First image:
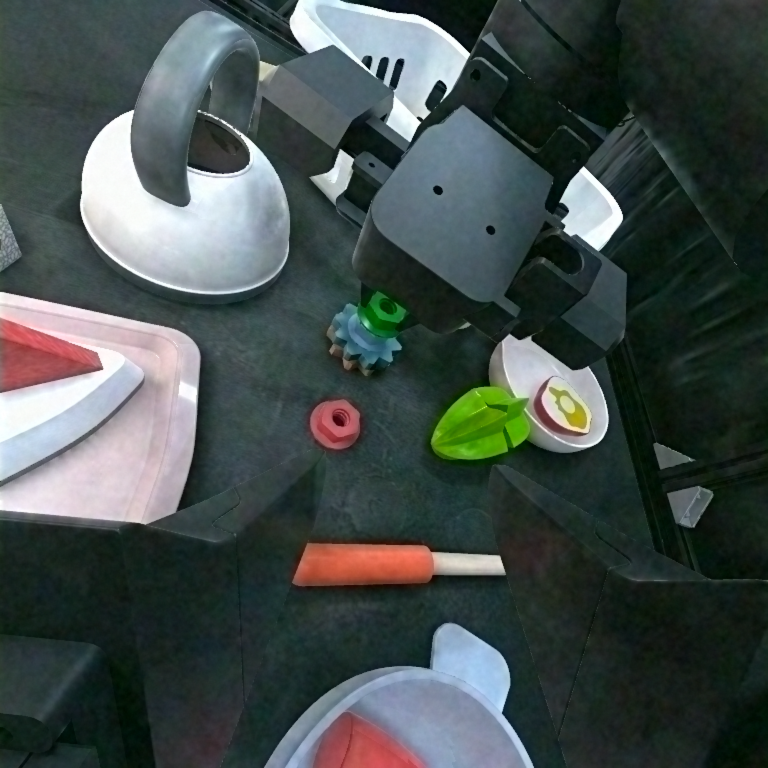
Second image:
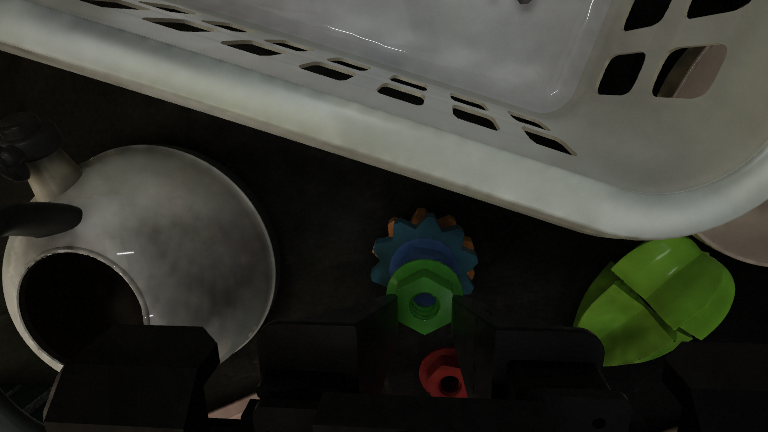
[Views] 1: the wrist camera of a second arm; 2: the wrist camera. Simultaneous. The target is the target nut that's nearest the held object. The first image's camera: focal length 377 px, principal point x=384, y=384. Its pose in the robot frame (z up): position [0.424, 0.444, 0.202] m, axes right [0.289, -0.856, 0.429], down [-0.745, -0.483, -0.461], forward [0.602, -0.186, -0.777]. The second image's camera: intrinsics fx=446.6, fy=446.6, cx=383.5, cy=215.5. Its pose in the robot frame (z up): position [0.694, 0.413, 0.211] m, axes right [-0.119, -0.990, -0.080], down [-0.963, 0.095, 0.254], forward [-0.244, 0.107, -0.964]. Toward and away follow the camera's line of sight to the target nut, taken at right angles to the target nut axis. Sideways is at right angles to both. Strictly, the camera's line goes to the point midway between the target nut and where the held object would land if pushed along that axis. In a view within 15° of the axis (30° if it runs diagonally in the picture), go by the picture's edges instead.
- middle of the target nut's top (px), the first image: x=376, y=322
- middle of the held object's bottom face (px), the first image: x=380, y=317
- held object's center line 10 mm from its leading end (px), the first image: x=386, y=308
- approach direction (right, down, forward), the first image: [-0.43, 0.46, 0.78]
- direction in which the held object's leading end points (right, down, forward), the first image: [-0.41, 0.45, 0.79]
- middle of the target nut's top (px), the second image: x=423, y=280
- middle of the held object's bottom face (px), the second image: x=424, y=293
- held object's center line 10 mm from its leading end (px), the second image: x=424, y=303
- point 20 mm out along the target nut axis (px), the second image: x=424, y=298
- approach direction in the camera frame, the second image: [0.08, -0.25, 0.96]
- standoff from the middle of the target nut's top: 9 mm
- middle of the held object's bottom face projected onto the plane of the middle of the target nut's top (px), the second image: x=424, y=285
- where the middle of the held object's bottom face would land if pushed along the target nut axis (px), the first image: x=375, y=324
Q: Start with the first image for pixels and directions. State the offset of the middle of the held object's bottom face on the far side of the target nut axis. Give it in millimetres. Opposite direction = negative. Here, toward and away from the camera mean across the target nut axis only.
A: -3
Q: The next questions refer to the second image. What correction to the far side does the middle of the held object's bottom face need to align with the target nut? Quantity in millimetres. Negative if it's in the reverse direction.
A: -3
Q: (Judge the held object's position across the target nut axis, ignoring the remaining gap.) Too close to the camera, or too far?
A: Too far.
